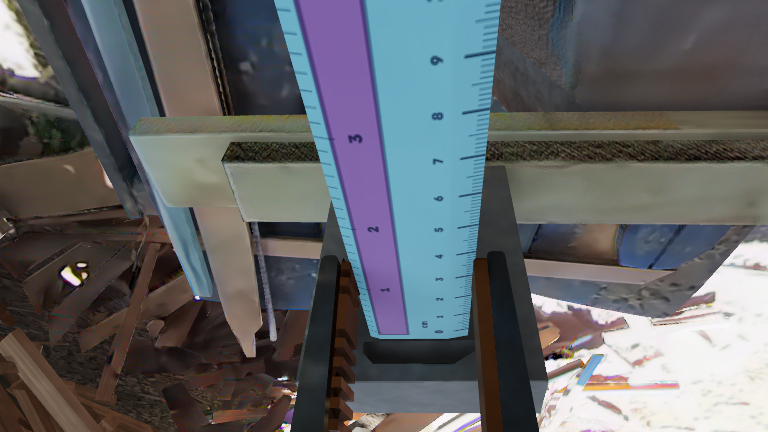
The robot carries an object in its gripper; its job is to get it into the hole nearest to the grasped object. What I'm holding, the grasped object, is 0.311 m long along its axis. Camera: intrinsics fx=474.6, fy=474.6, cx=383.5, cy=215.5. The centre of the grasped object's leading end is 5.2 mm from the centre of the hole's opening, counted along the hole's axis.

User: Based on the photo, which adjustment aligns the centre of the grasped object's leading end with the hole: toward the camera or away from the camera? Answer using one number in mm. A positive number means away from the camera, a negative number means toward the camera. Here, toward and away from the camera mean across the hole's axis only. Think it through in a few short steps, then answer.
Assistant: Leading end at (418, 336), hole at (419, 352)
Gap along the axis ≈ 5.2 mm
Pushed straight in, it lands at (419, 344)
Its miss has a component of 7.2 px away from the camera
Scale that way ≈ 2.95 px/mm
Offset = 7.2 / 2.95 = 2.4 mm
Answer: -2.4
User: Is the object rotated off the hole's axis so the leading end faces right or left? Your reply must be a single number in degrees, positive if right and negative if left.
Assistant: -1
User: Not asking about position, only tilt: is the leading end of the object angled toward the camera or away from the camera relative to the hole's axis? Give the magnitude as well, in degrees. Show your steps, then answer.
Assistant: Leading end at (418, 336)
50 mm back along its center line: (409, 240)
If it were straight, that would be at (404, 218)
The difference has a component of 21.5 px toward the camera
At about 3.25 px/mm, that's 21.5 / 3.25 = 6.6 mm
Its rear end leans asin(6.6 / 50) = 8° that way, so its leading end points away from the camera
Answer: Away, 8°
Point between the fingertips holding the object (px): (413, 270)
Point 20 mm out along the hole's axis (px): (414, 315)
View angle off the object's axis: 24°
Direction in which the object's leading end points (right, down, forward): [0.10, 0.61, 0.78]
